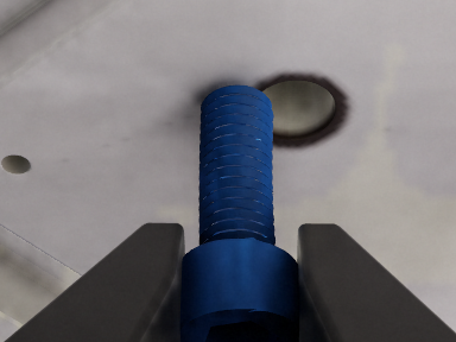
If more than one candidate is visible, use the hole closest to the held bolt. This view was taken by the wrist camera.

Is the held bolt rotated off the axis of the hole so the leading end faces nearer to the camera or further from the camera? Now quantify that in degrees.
6 degrees nearer
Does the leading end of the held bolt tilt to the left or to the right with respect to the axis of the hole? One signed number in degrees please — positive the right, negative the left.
-1
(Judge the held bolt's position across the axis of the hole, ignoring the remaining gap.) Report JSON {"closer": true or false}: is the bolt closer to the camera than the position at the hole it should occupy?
{"closer": true}
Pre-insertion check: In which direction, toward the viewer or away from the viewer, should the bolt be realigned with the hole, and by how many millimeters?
Away from the viewer, 2 mm
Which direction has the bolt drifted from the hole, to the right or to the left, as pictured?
It has drifted to the left.
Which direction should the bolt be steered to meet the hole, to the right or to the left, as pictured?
It should be steered to the right.
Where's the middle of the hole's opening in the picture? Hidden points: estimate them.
[293, 111]
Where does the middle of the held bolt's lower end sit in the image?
[236, 107]
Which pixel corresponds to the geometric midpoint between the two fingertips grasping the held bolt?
[253, 250]
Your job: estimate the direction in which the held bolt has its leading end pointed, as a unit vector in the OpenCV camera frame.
[-0.01, -0.81, 0.58]
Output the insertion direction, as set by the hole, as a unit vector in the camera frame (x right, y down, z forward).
[0.01, -0.75, 0.66]
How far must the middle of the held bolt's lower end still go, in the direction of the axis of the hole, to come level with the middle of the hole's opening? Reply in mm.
1 mm
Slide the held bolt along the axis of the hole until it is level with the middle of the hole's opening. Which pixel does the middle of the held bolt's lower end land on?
[237, 99]
